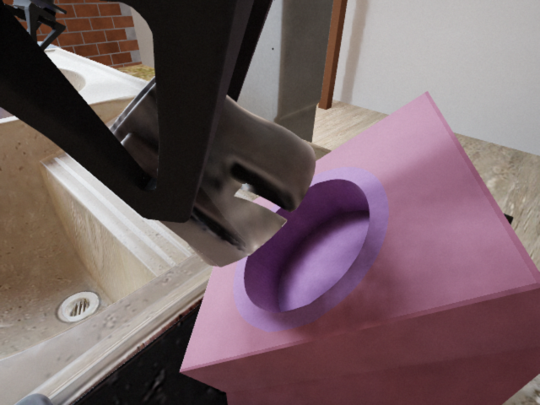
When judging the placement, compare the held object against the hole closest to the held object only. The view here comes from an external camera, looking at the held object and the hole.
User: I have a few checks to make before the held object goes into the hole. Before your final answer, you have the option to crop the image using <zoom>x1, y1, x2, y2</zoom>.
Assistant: <zoom>100, 75, 430, 405</zoom>
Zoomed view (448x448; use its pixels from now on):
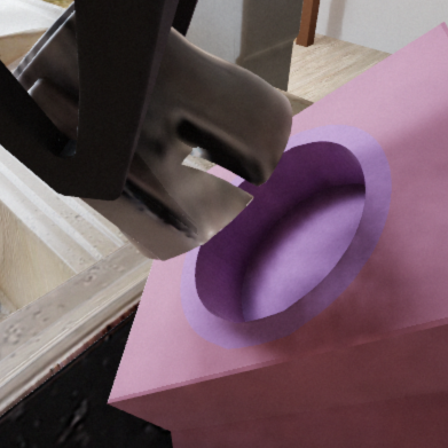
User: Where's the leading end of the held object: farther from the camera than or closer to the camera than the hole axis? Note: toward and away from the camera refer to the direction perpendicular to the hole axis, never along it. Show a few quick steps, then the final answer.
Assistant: Leading end at (209, 173), hole at (269, 223)
Gap along the axis ≈ 26.1 mm
Pushed straight in, it lands at (263, 219)
Its miss has a component of 7.5 px farther from the camera
Scale that way ≈ 1.69 px/mm
Offset = 7.5 / 1.69 = 4.4 mm
Answer: Farther
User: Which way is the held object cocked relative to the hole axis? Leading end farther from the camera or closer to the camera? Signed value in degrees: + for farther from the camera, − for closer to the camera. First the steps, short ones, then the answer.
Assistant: If it were straight, the held object would be seen about 67° from end-on
It's seen about 66° from end-on
Its tail end leans 67 - 66 = 1° closer to the camera, so its leading end points farther from the camera
Answer: 1
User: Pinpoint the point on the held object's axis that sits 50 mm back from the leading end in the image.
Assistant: (73, 56)
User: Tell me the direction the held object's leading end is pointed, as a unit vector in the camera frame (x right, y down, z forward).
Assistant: [0.67, 0.60, 0.44]
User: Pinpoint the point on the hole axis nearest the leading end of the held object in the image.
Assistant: (213, 176)
